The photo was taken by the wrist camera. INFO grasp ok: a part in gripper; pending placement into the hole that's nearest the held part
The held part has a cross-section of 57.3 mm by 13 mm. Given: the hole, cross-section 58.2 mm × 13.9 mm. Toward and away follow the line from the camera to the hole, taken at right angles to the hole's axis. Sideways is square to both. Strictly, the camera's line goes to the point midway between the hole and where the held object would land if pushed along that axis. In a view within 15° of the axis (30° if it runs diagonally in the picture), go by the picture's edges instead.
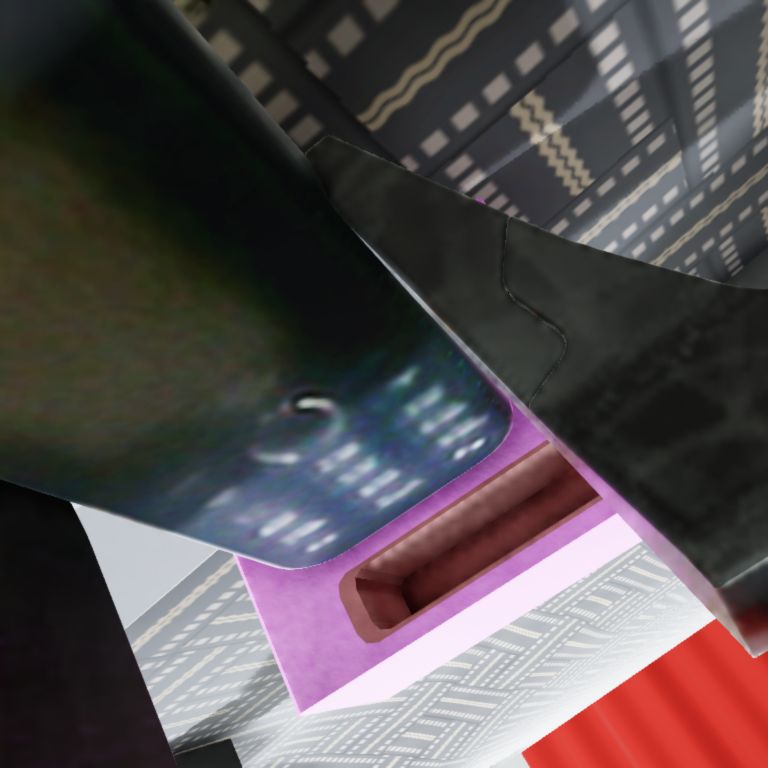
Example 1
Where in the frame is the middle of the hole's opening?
(480, 529)
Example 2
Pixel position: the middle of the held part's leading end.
(405, 485)
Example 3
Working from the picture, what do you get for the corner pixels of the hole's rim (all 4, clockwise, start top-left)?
(349, 575), (583, 421), (625, 478), (379, 636)
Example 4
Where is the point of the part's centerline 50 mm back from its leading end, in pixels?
(262, 395)
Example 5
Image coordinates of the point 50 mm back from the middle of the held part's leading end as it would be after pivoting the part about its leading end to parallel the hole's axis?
(284, 424)
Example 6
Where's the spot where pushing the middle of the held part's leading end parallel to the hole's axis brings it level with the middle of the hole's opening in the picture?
(411, 488)
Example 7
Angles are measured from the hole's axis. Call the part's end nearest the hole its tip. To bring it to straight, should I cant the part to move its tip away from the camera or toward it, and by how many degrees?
Tip away from the camera, 7°
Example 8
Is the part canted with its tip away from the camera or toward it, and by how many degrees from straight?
Tip toward the camera, 7°
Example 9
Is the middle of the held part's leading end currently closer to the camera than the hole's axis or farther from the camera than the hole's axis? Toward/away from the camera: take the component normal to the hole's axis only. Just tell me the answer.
farther
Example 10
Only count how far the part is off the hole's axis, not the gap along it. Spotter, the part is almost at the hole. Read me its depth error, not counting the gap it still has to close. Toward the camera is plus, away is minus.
-17 mm
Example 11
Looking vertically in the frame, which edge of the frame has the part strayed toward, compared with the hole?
The top edge
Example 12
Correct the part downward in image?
Yes
